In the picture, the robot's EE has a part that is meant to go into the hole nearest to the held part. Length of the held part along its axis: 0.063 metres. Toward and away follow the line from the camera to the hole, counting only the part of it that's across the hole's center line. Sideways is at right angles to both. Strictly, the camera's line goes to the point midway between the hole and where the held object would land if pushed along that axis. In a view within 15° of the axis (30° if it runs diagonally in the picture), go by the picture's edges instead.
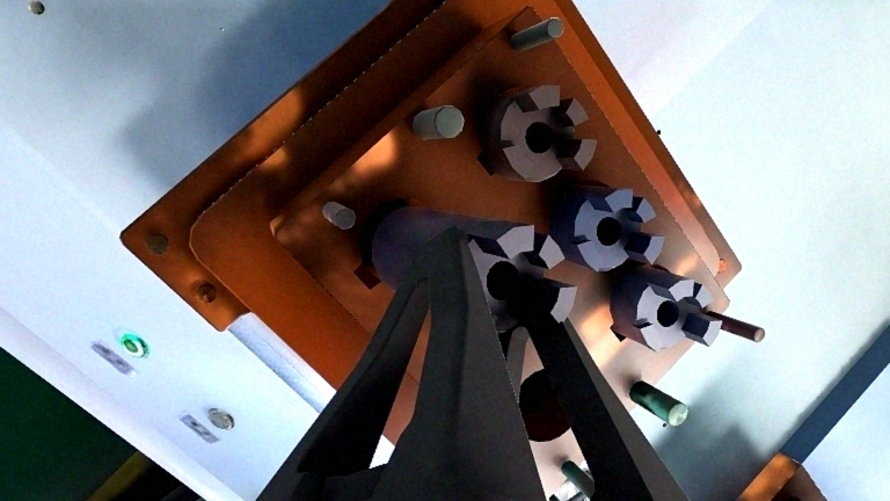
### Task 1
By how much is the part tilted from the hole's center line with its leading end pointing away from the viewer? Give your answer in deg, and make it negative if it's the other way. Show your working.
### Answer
If it were straight, the part would be seen about 18° from end-on
It's seen about 27° from end-on
Its rear end leans 27 - 18 = 9° away from the viewer, so its leading end points toward the viewer
Answer: -9
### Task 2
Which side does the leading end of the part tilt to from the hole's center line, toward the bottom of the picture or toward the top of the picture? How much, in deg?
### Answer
5° down
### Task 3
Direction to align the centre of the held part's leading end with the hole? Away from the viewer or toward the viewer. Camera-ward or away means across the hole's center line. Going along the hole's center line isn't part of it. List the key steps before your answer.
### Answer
Leading end at x=410, y=250, hole at x=398, y=246
Gap along the axis ≈ 5.2 mm
Pushed straight in, it lands at x=406, y=247
Its miss has a component of 7.2 px away from the viewer
Scale that way ≈ 2.91 px/mm
Offset = 7.2 / 2.91 = 2.5 mm
Answer: Toward
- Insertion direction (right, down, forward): [-0.32, -0.15, 0.94]
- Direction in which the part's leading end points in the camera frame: [-0.49, -0.14, 0.86]
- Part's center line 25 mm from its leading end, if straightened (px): x=434, y=263
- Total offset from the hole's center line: 2.6 mm
